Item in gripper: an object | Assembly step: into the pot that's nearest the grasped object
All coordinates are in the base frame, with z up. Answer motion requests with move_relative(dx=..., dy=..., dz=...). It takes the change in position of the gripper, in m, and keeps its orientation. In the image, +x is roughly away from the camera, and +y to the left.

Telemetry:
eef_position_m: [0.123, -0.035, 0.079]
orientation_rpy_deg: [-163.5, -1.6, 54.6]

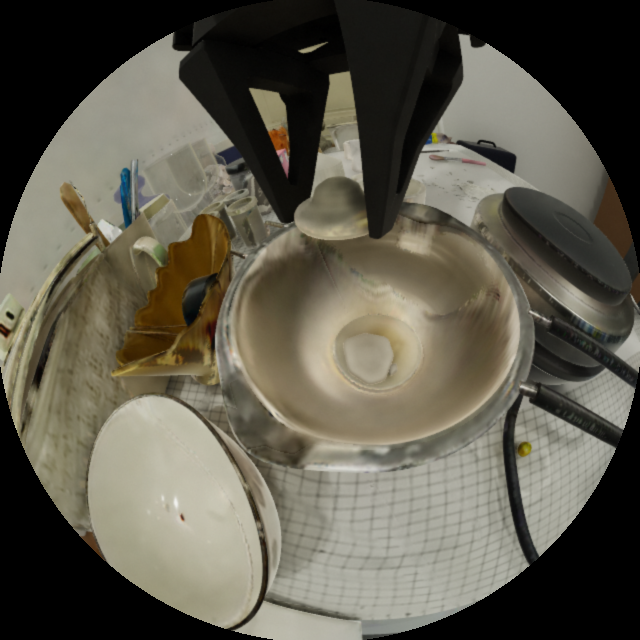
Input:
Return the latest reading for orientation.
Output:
[-163.5, -1.6, 54.6]
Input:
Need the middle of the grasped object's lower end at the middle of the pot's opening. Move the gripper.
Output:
move_relative(dx=-0.020, dy=-0.008, dz=-0.016)
